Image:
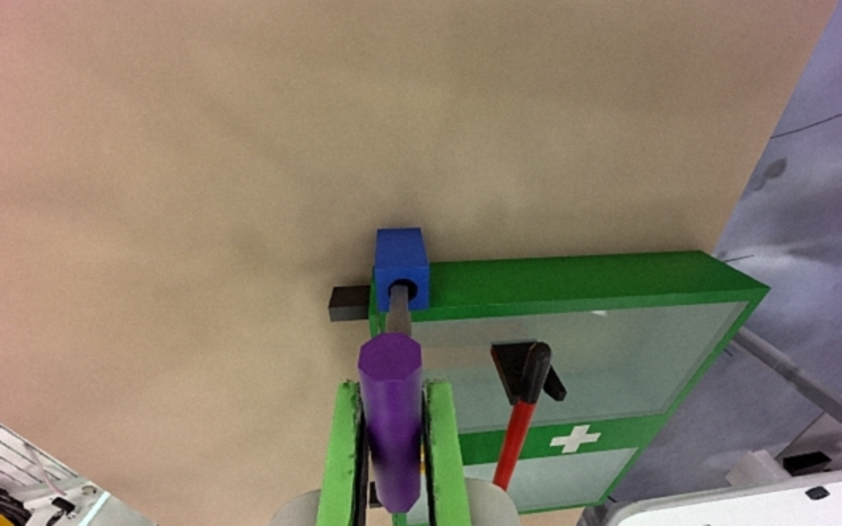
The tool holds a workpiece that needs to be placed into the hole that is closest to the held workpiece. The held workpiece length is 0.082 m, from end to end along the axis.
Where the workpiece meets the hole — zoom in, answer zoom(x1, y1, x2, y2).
zoom(330, 210, 470, 350)
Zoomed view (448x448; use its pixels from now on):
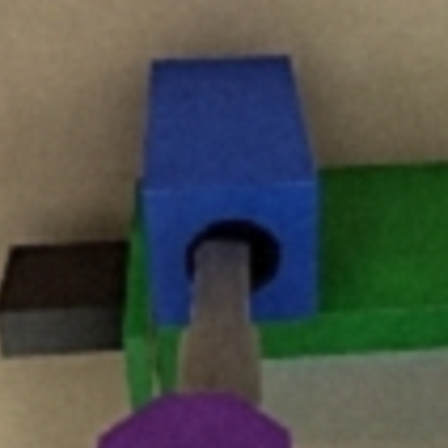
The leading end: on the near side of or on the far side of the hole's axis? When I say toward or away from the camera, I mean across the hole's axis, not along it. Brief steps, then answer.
Leading end at (223, 253), hole at (233, 259)
Gap along the axis ≈ 2.4 mm
Pushed straight in, it lands at (222, 245)
Its miss has a component of 14.6 px to the near side
Scale that way ≈ 4.91 px/mm
Offset = 14.6 / 4.91 = 3.0 mm
Answer: near side
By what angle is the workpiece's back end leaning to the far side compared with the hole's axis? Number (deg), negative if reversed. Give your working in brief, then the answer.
Leading end at (223, 253)
30 mm back along its center line: (219, 385)
If it were straight, that would be at (231, 387)
The difference has a component of 3.0 px to the near side
At about 5.47 px/mm, that's 3.0 / 5.47 = 0.5 mm
Its back end leans asin(0.5 / 30) = 1° that way, so its leading end points to the far side
Answer: -1
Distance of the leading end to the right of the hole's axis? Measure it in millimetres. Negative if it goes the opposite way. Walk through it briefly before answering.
Leading end at (223, 253), hole at (233, 259)
Gap along the axis ≈ 2.4 mm
Pushed straight in, it lands at (222, 245)
Its miss has a component of 9.6 px left
Scale that way ≈ 6.1 px/mm
Offset = 9.6 / 6.1 = 1.6 mm
Answer: -1.6
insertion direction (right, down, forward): [-0.10, -0.52, 0.85]
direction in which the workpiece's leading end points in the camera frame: [-0.05, -0.51, 0.86]
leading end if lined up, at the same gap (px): (233, 267)
